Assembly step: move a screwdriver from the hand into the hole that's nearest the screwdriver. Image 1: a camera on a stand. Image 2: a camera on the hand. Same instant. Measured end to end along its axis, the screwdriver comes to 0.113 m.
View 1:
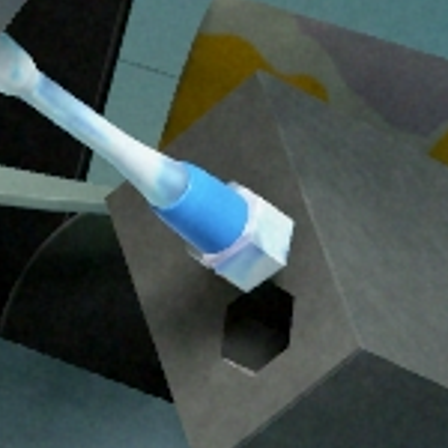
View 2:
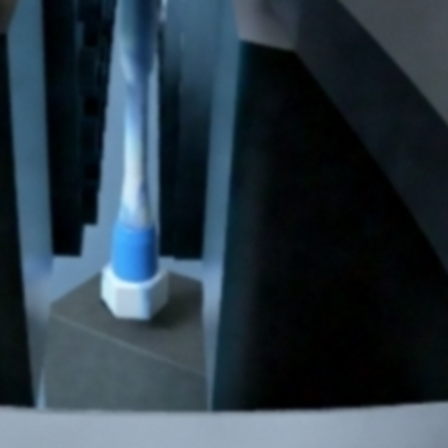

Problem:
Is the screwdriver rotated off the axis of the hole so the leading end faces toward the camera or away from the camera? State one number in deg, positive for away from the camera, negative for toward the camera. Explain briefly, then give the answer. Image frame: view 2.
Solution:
Leading end at (134, 301)
30 mm back along its center line: (137, 122)
If it were straight, that would be at (138, 111)
The difference has a component of 10.0 px toward the camera
At about 2.53 px/mm, that's 10.0 / 2.53 = 4.0 mm
Its rear end leans asin(4.0 / 30) = 8° that way, so its leading end points away from the camera
Answer: 8
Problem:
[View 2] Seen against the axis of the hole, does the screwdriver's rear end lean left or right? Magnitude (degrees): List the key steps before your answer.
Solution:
Leading end at (134, 301)
30 mm back along its center line: (137, 122)
If it were straight, that would be at (138, 111)
The difference has a component of 0.8 px left
At about 7.5 px/mm, that's 0.8 / 7.5 = 0.1 mm
Its rear end leans asin(0.1 / 30) = 0° that way
Answer: 0°
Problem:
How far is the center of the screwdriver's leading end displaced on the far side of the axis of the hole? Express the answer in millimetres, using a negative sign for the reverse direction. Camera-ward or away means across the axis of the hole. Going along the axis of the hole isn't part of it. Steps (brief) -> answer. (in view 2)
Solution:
View 2: leading end at (134, 301), hole at (133, 302)
View 1: leading end at (257, 249), hole at (257, 326)
Let g be the gap along the axis, d the offset away from view 2's camera, and s the offset to the right in view 2
s ≈ 0.2 mm
In view 2 it looks 0.1 mm out along the axis: 0.86 g + 0.52 d = 0.1
In view 1 it looks -6.9 mm across the axis (down is positive): 1.0 d - 0.02 s = -6.9
Solving: g = 4.3 mm, d = -6.9 mm
Answer: -6.9
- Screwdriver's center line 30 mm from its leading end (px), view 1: (70, 113)
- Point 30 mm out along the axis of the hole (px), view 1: (51, 231)
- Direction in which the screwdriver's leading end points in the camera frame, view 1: [0.61, 0.42, 0.67]
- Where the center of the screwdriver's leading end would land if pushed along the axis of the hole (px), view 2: (134, 326)
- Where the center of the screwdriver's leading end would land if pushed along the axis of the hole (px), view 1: (285, 263)
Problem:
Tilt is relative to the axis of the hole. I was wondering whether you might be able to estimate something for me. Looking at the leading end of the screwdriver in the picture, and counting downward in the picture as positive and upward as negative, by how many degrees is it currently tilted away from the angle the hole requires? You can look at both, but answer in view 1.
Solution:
+8°
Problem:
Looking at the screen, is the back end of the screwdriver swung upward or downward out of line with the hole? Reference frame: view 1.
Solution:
upward
